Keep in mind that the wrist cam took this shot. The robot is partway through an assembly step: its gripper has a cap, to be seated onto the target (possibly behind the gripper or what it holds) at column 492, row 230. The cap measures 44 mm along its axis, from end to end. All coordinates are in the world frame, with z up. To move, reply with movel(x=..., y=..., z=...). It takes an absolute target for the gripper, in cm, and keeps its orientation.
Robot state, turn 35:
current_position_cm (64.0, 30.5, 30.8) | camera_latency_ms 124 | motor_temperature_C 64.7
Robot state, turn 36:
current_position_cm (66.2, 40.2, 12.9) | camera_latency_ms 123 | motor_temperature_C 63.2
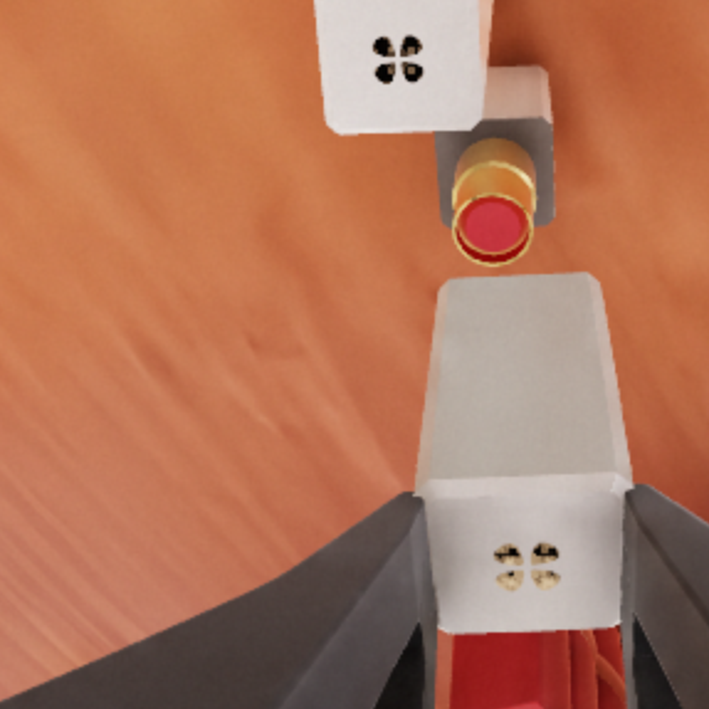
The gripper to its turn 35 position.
movel(x=64.0, y=30.5, z=30.8)
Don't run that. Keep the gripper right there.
movel(x=66.2, y=40.2, z=12.9)
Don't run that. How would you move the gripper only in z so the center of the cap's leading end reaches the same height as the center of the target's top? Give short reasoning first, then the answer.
Now at (66.2, 40.2, 12.9)
Move by (0.0, 0.0, -3.2)
x: 66.2 + 0.0 = 66.2
y: 40.2 + 0.0 = 40.2
z: 12.9 - 3.2 = 9.7
So: movel(x=66.2, y=40.2, z=9.7)
